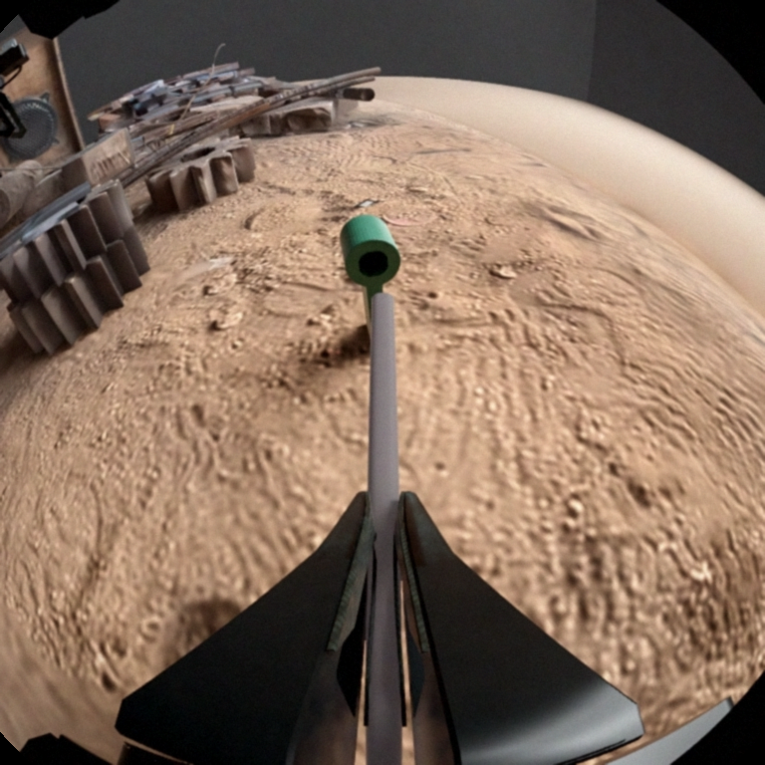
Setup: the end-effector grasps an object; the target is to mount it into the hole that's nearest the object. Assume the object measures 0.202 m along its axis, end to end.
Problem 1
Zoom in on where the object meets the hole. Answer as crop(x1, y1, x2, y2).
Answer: crop(270, 200, 450, 380)
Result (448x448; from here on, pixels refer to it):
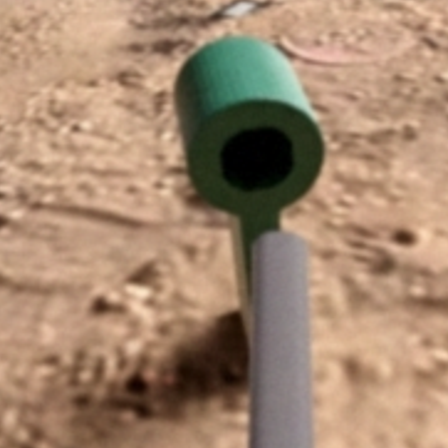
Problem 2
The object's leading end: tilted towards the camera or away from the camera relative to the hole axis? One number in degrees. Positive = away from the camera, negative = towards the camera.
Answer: -3
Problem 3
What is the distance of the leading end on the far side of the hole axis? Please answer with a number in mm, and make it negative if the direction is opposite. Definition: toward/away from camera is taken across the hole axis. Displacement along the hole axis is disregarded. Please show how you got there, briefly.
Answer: Leading end at (280, 252), hole at (257, 159)
Gap along the axis ≈ 38.5 mm
Pushed straight in, it lands at (245, 143)
Its miss has a component of 18.9 px towards the camera
Scale that way ≈ 4.12 px/mm
Offset = 18.9 / 4.12 = 4.6 mm
=> -4.6
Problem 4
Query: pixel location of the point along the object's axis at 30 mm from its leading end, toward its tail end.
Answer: (281, 387)
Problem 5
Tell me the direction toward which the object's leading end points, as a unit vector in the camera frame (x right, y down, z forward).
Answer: [0.00, -0.82, 0.58]
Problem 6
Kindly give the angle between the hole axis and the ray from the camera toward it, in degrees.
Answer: 31°
